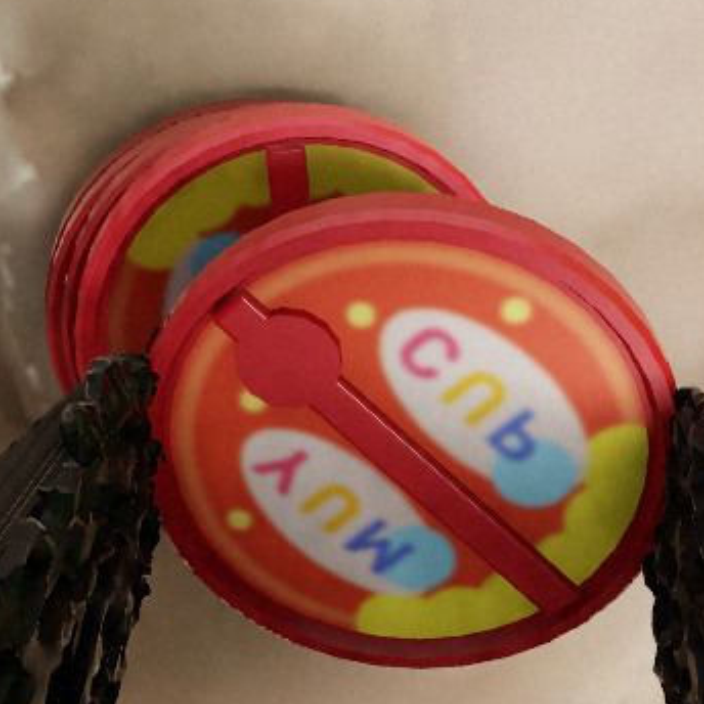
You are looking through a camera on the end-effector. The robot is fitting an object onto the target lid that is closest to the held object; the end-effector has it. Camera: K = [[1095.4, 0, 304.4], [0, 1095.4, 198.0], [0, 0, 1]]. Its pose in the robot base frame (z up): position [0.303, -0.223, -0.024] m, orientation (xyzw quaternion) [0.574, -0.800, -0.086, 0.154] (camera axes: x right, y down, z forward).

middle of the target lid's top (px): (304, 337)
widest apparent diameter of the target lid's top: 454 px
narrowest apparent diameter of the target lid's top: 406 px

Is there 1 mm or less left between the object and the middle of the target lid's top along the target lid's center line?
no
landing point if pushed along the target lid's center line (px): (362, 342)

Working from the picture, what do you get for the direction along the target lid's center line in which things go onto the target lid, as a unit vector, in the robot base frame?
[0.00, 0.00, -1.00]

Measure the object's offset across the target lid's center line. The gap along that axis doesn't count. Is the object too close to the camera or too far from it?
Too far

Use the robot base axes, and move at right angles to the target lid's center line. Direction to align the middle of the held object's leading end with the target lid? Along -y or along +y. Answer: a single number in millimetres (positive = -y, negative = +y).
-5.8

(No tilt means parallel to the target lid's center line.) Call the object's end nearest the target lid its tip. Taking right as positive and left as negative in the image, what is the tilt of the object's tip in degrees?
15.3°

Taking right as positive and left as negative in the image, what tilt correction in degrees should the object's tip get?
-15.3°

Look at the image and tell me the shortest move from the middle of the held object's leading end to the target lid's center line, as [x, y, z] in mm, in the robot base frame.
[3.0, 5.8, 0.0]

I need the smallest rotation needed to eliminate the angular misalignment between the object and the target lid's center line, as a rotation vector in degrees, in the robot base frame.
[15, 0, 0]
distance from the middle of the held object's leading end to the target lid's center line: 6.5 mm
